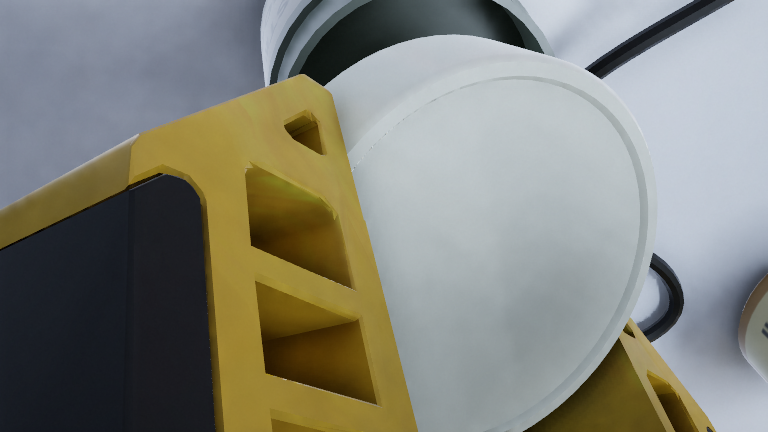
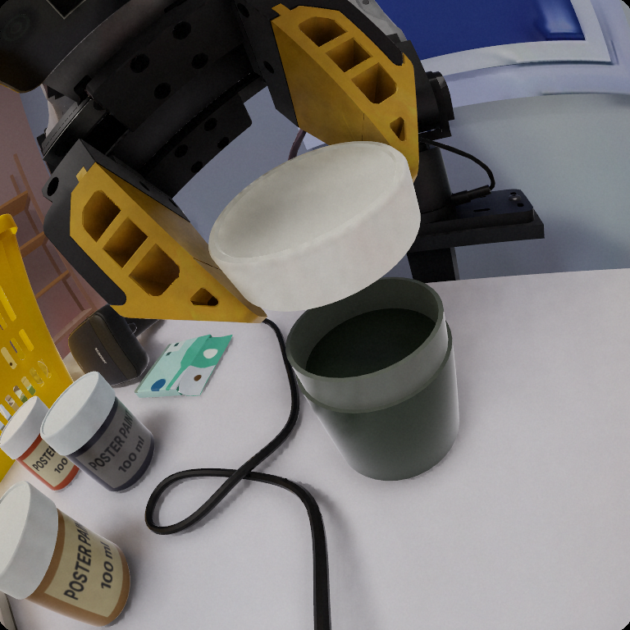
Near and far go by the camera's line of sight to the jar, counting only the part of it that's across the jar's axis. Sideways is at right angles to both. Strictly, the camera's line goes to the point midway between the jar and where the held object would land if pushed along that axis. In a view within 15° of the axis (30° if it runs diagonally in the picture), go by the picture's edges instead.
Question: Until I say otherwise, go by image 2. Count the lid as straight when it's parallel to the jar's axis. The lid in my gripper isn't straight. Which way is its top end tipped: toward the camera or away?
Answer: Toward the camera.
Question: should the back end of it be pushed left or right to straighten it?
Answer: right
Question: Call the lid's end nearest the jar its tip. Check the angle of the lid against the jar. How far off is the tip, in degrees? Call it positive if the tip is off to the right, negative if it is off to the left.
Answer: +3.9°
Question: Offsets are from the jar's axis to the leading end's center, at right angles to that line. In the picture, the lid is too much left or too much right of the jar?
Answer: Too much left
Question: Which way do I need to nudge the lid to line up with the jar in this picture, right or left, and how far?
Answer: Right, 1.7 mm
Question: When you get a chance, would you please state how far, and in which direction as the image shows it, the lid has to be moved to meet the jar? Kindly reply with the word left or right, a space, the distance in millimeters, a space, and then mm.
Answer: right 1.7 mm
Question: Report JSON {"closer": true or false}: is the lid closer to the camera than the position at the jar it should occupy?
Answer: {"closer": false}
